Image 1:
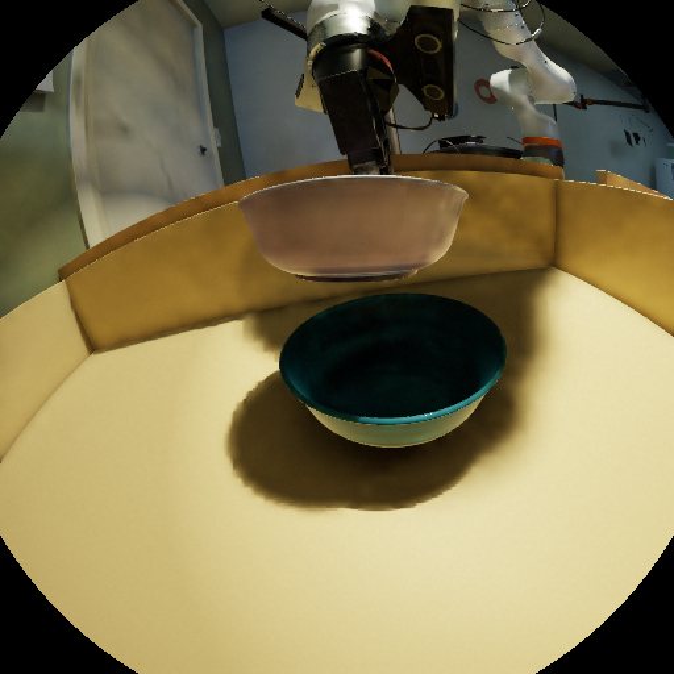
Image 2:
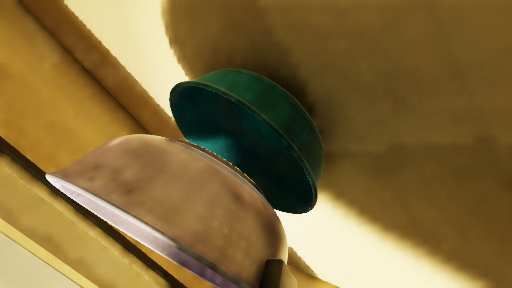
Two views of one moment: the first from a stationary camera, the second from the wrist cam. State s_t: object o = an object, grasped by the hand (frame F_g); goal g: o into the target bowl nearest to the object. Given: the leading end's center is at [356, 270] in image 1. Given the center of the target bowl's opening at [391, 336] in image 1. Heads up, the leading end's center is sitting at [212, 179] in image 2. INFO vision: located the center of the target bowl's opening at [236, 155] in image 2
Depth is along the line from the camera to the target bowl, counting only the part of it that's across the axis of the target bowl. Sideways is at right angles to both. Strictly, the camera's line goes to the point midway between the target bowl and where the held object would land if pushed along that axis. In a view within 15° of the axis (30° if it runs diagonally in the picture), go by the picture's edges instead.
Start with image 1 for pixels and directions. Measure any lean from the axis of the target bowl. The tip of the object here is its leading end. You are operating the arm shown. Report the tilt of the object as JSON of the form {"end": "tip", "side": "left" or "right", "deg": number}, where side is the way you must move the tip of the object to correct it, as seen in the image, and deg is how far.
{"end": "tip", "side": "right", "deg": 6}

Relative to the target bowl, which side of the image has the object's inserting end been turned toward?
Left

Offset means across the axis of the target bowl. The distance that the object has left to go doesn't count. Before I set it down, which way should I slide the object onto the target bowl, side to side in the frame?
Right

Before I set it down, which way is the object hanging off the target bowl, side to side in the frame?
Left

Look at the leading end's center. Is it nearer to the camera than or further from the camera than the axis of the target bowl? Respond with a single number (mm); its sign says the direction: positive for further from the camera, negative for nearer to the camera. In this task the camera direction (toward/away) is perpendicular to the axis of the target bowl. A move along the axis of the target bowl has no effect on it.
22.9

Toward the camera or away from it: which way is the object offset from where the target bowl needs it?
Away

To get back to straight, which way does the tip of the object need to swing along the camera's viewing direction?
Away from the camera
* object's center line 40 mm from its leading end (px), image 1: [352, 197]
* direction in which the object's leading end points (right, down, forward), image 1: [0.06, 0.92, 0.40]
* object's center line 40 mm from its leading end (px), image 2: [167, 249]
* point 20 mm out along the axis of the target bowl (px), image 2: [217, 178]
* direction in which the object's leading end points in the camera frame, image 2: [0.45, -0.76, 0.47]
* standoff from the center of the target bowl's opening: 30.6 mm
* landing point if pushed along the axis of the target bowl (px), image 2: [246, 140]
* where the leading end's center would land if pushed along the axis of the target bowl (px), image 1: [363, 320]
